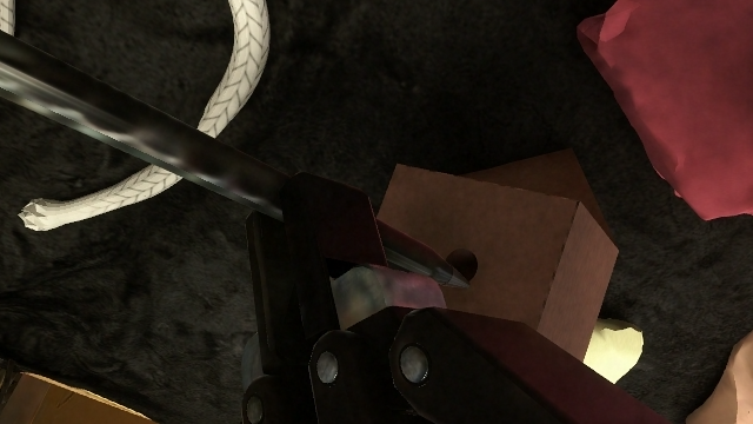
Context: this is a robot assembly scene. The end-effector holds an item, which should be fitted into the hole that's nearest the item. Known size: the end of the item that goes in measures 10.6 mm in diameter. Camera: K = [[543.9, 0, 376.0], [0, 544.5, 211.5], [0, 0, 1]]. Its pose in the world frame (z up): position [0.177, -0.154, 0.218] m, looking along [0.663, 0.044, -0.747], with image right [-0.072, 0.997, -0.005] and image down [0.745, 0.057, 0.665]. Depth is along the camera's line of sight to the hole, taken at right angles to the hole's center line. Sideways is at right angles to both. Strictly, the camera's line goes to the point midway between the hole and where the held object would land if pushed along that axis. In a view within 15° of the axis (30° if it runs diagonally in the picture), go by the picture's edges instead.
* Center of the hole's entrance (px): (460, 266)
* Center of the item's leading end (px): (467, 285)
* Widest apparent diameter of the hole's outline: 37 px
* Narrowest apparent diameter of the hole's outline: 33 px
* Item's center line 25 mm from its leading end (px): (405, 255)
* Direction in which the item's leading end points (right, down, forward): [0.74, 0.38, 0.56]
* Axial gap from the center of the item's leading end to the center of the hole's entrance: 1.57 cm
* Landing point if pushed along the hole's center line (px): (488, 295)
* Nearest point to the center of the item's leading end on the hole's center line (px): (438, 254)
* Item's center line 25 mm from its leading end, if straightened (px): (426, 265)
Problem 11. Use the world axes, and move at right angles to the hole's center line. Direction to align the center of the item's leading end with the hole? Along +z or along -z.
-z
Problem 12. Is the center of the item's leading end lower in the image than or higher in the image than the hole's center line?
Lower
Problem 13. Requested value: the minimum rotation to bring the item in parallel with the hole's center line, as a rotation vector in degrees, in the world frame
[-12, 7, -12]
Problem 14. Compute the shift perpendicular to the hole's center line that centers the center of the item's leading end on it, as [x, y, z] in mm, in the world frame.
[-0.1, -7.4, -11.5]
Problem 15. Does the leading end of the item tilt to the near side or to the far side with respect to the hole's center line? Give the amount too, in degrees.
18° to the near side
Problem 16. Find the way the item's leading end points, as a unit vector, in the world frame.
[0.60, 0.78, -0.17]
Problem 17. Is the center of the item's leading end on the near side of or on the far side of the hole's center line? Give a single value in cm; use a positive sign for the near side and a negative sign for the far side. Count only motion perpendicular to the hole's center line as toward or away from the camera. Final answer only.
+1.30
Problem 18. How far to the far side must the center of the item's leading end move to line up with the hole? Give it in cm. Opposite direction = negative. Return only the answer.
+1.30
